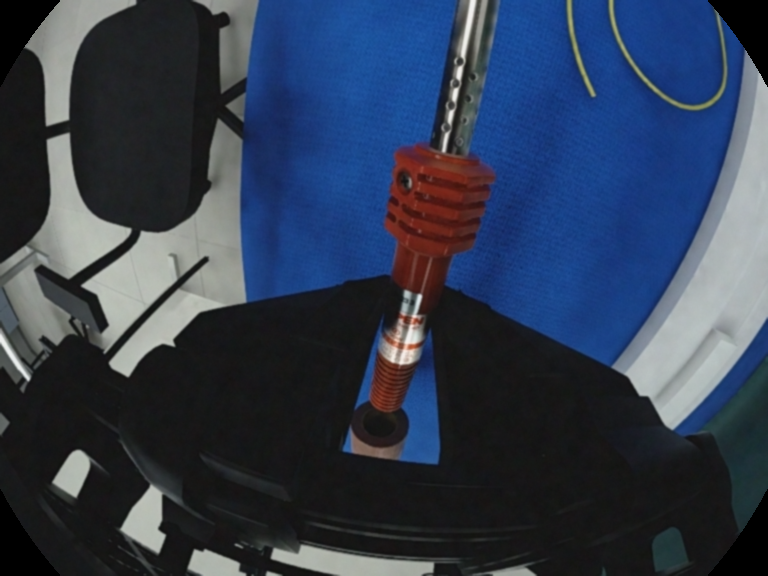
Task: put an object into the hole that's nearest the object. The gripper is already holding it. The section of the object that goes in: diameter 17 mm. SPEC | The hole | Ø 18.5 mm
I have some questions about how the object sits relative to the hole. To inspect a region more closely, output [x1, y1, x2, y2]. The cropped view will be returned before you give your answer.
[280, 270, 500, 490]
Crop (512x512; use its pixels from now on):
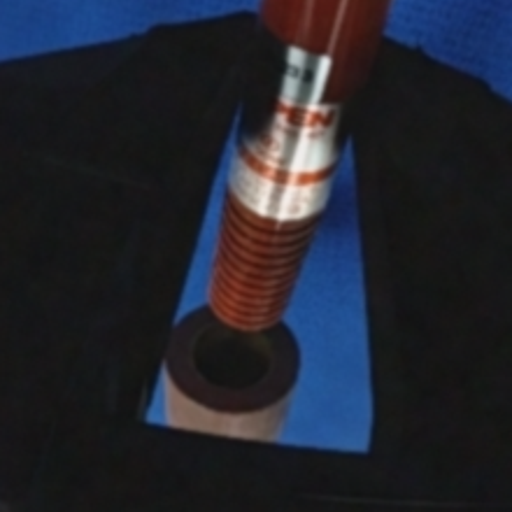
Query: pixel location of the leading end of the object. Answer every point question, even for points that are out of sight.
(248, 296)
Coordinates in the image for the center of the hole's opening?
(232, 354)
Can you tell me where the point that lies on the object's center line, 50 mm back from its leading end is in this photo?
(292, 132)
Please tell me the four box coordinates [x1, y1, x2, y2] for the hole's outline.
[192, 322, 272, 388]
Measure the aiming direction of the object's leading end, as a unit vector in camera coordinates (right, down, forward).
[-0.13, 0.77, 0.62]
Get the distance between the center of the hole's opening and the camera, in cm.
16.7 cm
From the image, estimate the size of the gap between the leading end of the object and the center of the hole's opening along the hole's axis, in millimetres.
24.2 mm
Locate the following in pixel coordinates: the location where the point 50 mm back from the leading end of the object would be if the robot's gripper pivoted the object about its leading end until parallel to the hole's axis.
(270, 111)
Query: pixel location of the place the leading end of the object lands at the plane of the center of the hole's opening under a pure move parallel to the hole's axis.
(240, 355)
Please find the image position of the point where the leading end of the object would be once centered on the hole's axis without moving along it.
(239, 295)
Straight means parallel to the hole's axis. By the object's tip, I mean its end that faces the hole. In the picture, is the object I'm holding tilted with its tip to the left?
Yes
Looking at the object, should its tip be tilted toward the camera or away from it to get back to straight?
toward
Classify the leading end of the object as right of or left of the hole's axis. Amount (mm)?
right, 1.9 mm
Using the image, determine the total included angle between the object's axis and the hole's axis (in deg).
7 deg
